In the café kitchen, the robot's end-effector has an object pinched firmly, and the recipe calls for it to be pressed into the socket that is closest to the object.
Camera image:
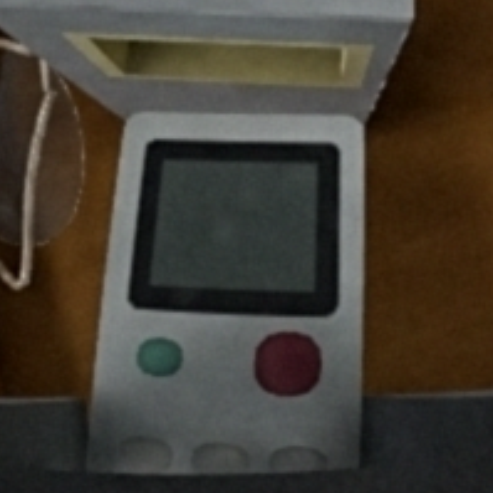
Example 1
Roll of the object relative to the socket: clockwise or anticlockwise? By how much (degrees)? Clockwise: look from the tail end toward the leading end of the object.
Anticlockwise, 1 degree
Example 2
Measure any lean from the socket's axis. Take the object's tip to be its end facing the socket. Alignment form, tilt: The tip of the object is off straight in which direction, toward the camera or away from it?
The tip is off straight by 17° away from the camera.
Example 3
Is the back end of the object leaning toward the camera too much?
Yes
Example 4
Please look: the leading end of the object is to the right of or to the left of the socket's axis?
Right
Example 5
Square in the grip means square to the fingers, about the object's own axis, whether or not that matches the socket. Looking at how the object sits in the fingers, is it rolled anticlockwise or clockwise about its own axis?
Anticlockwise
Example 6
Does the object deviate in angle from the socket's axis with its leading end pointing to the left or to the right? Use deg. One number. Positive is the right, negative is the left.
0
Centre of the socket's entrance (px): (223, 63)
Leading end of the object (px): (248, 143)
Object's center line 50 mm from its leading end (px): (231, 425)
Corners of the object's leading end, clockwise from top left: (129, 111), (360, 115), (354, 169), (155, 165)
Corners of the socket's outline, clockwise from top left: (87, 37), (347, 48), (340, 84), (124, 74)
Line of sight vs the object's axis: 66 degrees
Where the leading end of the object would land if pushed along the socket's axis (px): (253, 65)
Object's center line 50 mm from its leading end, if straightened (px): (232, 417)
